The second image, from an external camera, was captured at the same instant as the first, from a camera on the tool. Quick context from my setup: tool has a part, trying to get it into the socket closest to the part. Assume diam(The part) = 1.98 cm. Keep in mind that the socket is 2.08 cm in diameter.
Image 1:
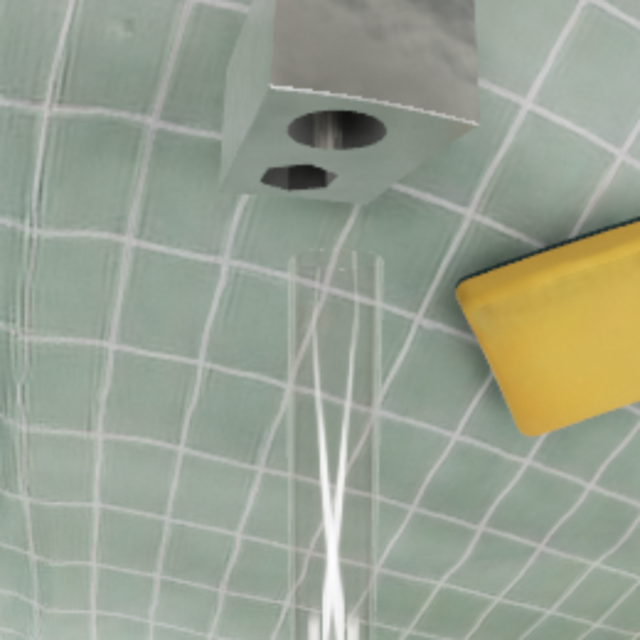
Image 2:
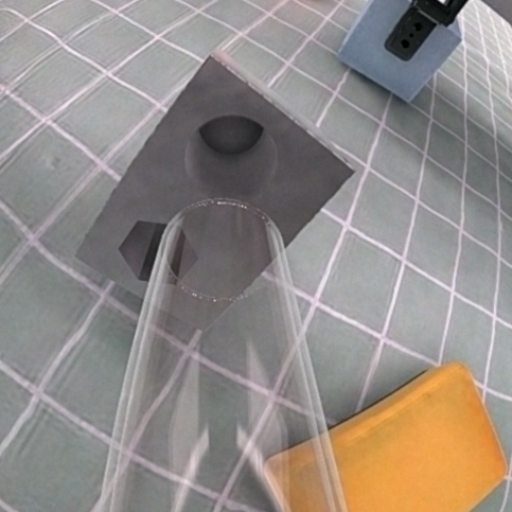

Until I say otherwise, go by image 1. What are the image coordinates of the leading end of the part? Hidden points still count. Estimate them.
x=336, y=258
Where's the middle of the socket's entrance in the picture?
x=337, y=131
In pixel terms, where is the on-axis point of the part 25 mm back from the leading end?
x=334, y=370
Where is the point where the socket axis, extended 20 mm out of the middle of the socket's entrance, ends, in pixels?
x=335, y=213
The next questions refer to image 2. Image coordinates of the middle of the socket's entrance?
x=231, y=160
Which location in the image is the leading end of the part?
x=222, y=253
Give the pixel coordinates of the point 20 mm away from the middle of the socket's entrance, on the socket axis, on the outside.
x=231, y=198
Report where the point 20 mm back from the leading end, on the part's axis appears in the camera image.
x=220, y=345
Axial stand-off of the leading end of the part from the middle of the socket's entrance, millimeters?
28 mm
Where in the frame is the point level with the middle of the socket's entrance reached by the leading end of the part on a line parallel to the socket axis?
x=223, y=185
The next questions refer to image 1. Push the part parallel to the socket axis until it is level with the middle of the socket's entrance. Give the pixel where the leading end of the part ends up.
x=338, y=142
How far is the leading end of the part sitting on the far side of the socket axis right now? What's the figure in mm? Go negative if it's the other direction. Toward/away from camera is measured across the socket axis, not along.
+6
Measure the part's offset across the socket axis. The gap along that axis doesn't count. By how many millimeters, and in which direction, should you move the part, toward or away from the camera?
6 mm toward the camera
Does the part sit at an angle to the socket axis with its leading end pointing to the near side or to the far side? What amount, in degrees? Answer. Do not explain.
1° to the near side
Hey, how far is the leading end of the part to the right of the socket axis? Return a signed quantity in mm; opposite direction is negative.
0
